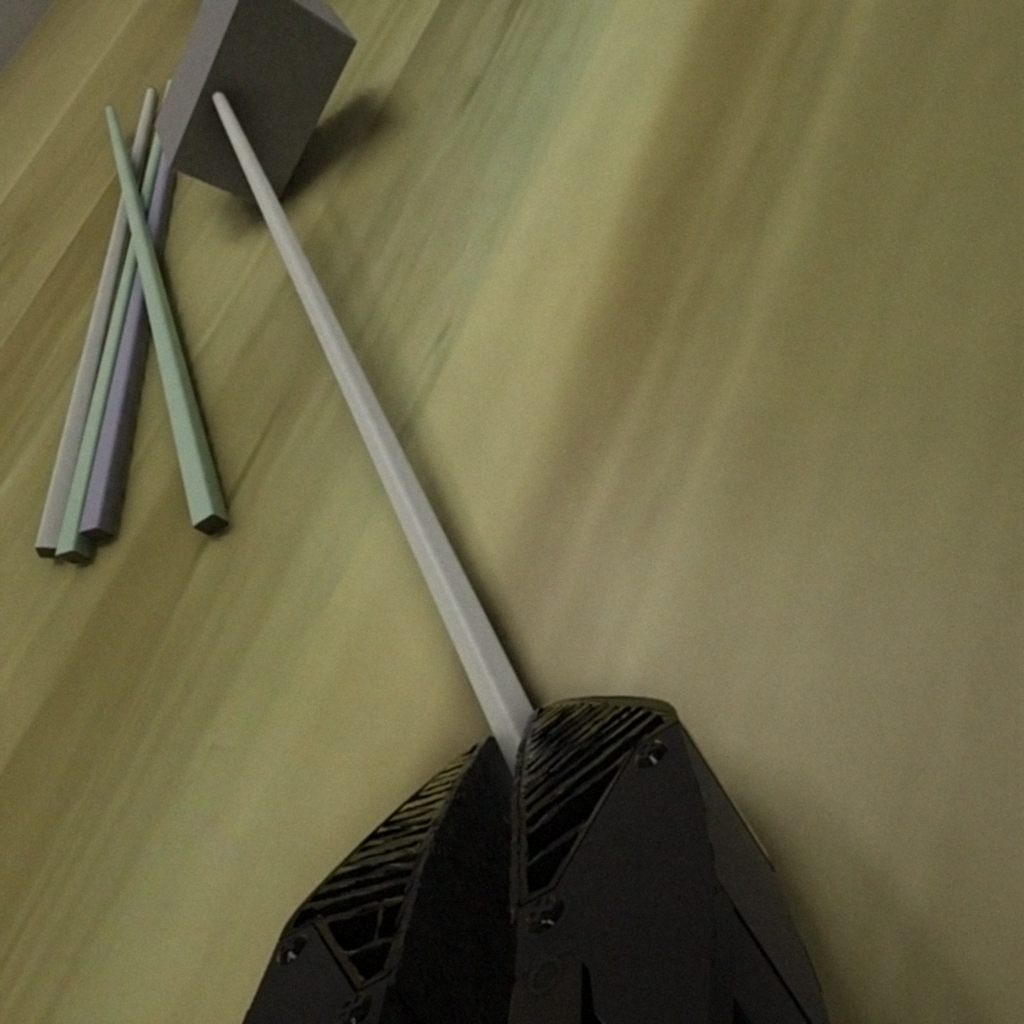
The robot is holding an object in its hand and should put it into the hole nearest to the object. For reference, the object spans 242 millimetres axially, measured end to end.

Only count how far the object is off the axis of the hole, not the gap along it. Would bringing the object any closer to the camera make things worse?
Yes
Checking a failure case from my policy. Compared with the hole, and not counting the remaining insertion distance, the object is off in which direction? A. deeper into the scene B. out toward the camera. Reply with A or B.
B
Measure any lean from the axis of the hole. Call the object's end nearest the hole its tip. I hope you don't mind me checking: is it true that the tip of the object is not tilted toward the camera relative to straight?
No
